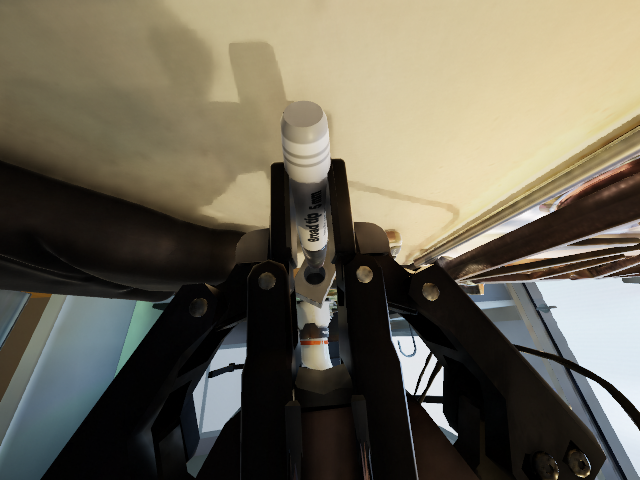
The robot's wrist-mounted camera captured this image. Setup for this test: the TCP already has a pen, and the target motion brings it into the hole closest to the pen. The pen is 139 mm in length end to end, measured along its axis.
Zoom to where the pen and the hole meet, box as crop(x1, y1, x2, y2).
crop(270, 210, 370, 310)
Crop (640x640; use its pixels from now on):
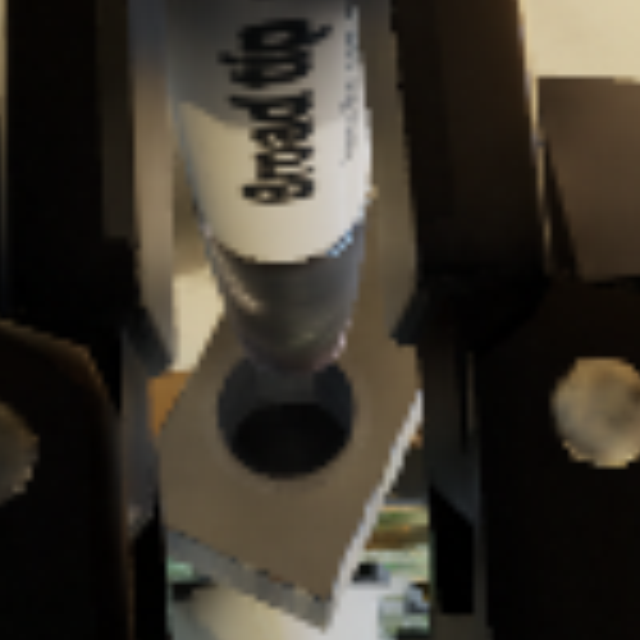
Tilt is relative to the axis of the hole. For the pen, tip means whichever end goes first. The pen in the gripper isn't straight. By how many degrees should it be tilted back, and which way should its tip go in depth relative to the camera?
2°, tip toward the camera
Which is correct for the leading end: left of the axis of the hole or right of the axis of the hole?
right
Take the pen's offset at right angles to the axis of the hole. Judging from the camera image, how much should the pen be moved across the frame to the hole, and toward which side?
2 mm toward the left
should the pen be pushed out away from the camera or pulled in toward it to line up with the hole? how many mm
pulled in toward the camera, 10 mm
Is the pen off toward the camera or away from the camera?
away from the camera
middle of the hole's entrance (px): (286,409)
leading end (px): (292,326)
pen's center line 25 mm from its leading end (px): (287,267)
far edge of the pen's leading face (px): (288,275)
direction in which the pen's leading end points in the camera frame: [0.01, 0.39, 0.92]
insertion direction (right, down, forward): [0.00, 0.42, 0.91]
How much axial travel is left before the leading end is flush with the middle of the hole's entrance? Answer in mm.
Hard to tell at this size: probably 4 to 24 mm. A closer look would help.
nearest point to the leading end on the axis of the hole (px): (284,391)
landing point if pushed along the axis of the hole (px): (293,346)
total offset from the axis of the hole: 10 mm
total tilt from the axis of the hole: 2°
